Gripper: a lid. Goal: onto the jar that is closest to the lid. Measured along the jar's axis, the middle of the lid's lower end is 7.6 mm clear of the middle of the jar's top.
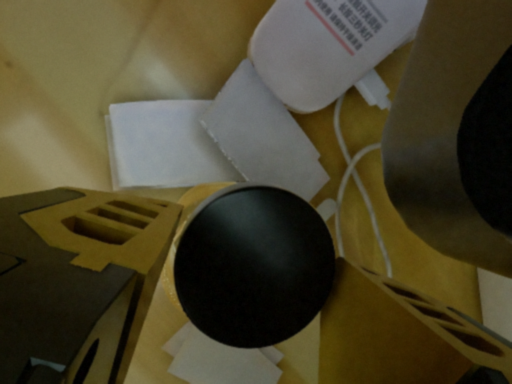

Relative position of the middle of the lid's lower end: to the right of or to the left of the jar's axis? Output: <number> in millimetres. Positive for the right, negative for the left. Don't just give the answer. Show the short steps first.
Leading end at [251, 255], jar at [224, 269]
Gap along the axis ≈ 7.6 mm
Pushed straight on, it lands at [248, 248]
Its miss has a component of 28.2 px to the right
Scale that way ≈ 2.83 px/mm
Offset = 28.2 / 2.83 = 10.0 mm
Final answer: 10.0

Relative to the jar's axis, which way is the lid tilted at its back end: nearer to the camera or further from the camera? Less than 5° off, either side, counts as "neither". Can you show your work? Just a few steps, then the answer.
If it were straight, the lid would be seen about 22° from end-on
It's seen about 19° from end-on
Its back end leans 22 - 19 = 3° nearer to the camera, so its leading end points further from the camera
Final answer: neither

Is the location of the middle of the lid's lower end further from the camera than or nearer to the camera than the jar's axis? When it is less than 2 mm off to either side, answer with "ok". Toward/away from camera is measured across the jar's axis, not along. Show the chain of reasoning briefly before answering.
Leading end at [251, 255], jar at [224, 269]
Gap along the axis ≈ 7.6 mm
Pushed straight on, it lands at [248, 248]
Its miss has a component of 15.2 px nearer to the camera
Scale that way ≈ 2.65 px/mm
Offset = 15.2 / 2.65 = 5.7 mm
Final answer: Nearer
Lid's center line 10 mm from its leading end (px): [256, 265]
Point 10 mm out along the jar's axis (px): [226, 281]
